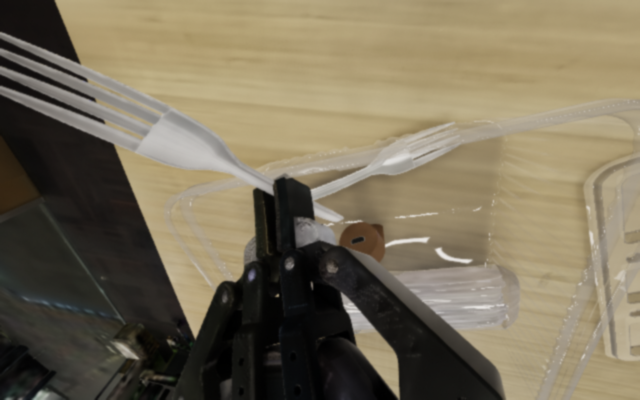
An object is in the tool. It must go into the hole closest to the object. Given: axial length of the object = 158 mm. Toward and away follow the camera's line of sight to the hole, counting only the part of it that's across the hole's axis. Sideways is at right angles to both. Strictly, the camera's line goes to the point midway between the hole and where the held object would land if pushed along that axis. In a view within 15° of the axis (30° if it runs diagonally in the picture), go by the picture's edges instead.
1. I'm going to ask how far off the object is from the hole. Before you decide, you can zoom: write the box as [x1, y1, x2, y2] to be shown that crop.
[290, 150, 390, 250]
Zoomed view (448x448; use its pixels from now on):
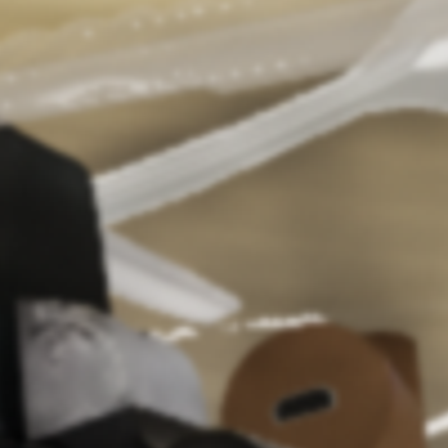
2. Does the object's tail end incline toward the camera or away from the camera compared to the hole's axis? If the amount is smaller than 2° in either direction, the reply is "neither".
toward
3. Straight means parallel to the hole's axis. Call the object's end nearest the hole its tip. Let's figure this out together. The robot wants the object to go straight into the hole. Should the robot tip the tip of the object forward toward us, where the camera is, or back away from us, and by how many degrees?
Forward toward us, 4 degrees.
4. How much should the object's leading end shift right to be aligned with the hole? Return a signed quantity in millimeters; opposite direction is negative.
-1
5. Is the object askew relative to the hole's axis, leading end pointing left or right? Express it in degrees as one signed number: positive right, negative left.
13
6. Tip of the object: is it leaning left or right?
Right.
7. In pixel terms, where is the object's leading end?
(225, 313)
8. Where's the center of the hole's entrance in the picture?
(303, 403)
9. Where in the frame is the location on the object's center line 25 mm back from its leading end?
(134, 270)
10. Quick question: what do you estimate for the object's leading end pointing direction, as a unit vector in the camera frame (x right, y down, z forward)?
[0.59, 0.31, 0.74]
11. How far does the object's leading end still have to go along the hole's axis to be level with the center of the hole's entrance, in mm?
36 mm
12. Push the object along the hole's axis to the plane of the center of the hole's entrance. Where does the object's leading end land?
(305, 400)
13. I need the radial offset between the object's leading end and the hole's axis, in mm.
1 mm
